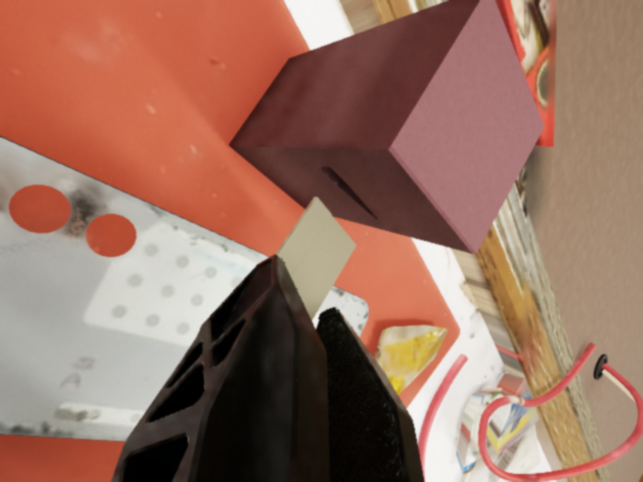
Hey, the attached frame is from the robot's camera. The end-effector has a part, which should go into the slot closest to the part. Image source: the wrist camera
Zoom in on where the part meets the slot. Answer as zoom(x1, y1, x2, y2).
zoom(200, 100, 410, 310)
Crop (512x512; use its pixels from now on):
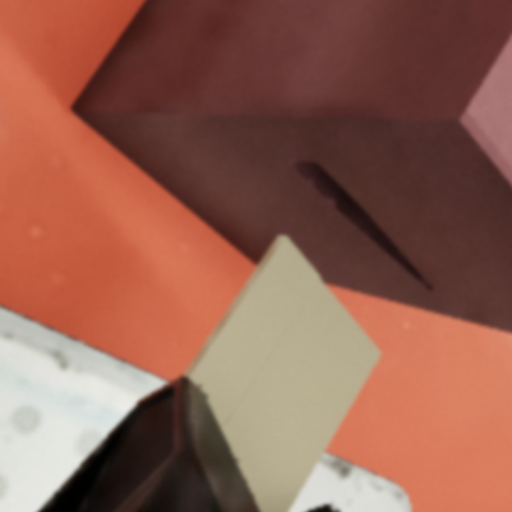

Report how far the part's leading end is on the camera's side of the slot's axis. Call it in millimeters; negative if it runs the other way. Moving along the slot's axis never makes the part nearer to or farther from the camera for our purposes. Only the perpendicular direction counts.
-1.7

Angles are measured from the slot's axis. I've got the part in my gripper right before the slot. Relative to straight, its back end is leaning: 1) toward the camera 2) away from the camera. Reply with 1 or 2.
1

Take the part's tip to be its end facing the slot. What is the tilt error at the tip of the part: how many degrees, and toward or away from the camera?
13° away from the camera

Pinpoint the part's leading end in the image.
(334, 296)

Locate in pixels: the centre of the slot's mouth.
(370, 229)

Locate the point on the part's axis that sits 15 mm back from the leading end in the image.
(261, 412)

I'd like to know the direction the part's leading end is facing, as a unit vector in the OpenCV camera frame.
[0.50, -0.79, 0.36]

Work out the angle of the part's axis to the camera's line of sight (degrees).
65°

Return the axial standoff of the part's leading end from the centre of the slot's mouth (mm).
7.8 mm

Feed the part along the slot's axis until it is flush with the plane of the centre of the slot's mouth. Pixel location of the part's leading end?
(372, 236)

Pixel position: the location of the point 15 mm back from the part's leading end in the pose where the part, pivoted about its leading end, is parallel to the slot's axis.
(260, 418)
